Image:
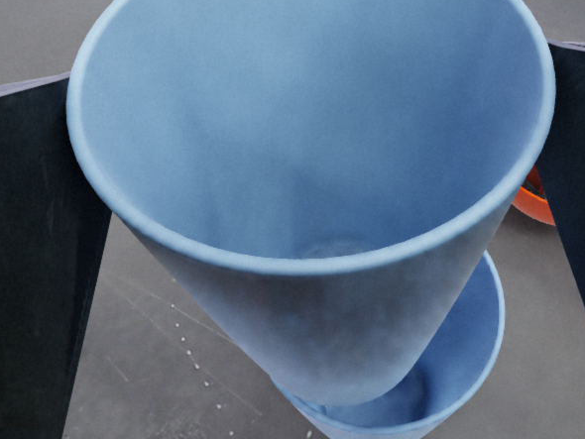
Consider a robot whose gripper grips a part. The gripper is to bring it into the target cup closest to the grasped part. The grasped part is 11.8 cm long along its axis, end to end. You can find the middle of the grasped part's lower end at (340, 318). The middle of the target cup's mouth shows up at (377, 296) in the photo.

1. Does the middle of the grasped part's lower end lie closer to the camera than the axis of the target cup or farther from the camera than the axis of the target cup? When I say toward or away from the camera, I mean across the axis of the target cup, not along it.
Closer

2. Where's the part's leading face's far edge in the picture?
(340, 242)

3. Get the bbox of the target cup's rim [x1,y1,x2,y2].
[256, 195, 498, 426]

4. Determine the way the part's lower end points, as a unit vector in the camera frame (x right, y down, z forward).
[-0.01, 0.60, 0.80]

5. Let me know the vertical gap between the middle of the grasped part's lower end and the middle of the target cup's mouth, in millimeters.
1.7 mm
